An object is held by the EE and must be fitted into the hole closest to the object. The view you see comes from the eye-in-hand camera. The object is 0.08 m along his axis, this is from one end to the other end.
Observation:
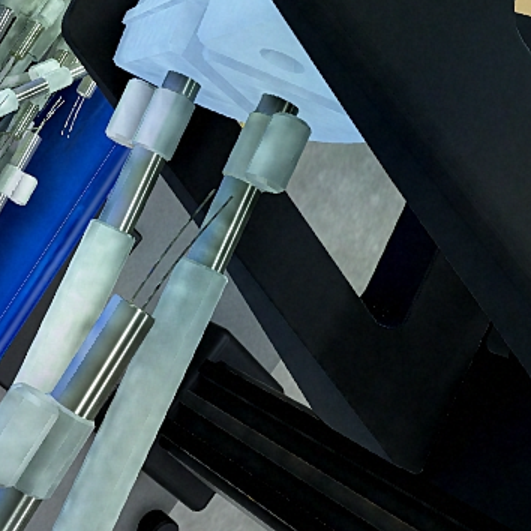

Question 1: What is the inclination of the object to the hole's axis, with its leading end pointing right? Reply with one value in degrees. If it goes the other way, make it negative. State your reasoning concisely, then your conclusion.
Leading end at (222, 192)
20 mm back along its center line: (67, 436)
If it were straight, that would be at (100, 454)
The difference has a component of 36.9 px left
At about 14.58 px/mm, that's 36.9 / 14.58 = 2.5 mm
Its back end leans asin(2.5 / 20) = 7° that way, so its leading end points right
=> +7
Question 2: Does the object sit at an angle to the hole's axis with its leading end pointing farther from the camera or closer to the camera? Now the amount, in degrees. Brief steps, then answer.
If it were straight, the object would be seen about 82° from end-on
It's seen about 81° from end-on
Its back end leans 82 - 81 = 1° closer to the camera, so its leading end points farther from the camera
=> 1° farther
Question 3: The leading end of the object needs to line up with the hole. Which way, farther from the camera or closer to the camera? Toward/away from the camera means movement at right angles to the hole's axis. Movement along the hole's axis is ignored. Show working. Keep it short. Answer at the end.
Leading end at (222, 192), hole at (283, 57)
Gap along the axis ≈ 11.5 mm
Pushed straight in, it lands at (291, 45)
Its miss has a component of 14.0 px closer to the camera
Scale that way ≈ 4.35 px/mm
Offset = 14.0 / 4.35 = 3.2 mm
=> Farther
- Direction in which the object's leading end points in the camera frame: [0.54, -0.84, 0.07]
